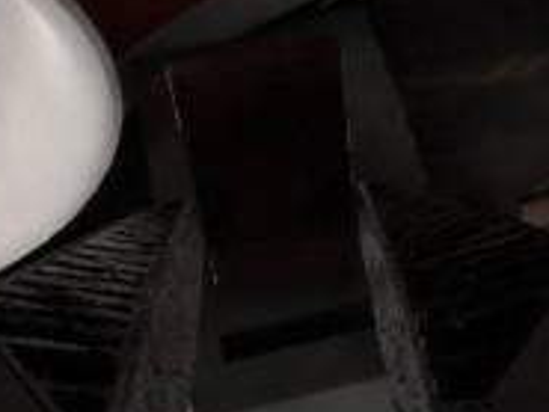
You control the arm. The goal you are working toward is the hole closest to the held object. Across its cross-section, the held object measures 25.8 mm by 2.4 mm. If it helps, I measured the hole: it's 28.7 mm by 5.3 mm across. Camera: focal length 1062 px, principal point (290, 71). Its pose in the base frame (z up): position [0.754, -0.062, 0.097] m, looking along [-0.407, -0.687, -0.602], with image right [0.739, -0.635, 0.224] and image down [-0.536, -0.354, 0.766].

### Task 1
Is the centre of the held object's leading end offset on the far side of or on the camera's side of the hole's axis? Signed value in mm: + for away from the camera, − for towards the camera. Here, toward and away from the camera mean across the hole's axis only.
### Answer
9
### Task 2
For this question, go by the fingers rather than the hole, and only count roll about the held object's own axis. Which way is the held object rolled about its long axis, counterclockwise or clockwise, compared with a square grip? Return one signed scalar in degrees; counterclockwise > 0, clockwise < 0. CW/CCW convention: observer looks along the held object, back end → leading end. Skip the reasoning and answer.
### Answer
7
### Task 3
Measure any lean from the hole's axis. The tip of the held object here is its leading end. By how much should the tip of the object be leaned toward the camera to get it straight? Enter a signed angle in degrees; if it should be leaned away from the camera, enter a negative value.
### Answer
-8°
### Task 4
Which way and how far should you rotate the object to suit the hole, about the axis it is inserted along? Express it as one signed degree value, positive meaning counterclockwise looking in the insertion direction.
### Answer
+3°
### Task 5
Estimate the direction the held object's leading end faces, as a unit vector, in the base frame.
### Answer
[-0.60, -0.79, 0.14]
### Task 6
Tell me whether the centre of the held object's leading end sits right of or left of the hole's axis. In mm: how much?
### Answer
Left, 1 mm
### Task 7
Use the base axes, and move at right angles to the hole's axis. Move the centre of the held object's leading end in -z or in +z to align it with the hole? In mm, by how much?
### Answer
+z, 9 mm
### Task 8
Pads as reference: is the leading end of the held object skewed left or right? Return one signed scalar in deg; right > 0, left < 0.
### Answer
1
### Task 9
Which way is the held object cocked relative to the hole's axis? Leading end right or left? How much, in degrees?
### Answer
Right, 1°
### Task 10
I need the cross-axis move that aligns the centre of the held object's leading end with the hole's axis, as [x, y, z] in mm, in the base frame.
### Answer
[-0.1, 0.1, 9.5]
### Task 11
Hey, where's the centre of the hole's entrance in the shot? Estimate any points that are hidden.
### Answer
(300, 330)
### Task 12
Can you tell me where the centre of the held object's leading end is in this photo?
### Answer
(288, 276)
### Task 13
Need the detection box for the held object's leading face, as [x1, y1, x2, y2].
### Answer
[217, 257, 359, 295]
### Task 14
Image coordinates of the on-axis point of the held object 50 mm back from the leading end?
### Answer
(258, 80)
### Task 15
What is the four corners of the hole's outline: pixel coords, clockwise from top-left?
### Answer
(217, 335), (374, 298), (382, 325), (223, 363)
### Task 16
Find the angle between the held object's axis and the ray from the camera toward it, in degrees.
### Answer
35°
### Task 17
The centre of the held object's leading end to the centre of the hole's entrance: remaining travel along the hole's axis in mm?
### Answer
3 mm
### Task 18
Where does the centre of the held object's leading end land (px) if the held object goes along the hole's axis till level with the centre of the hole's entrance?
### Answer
(289, 282)
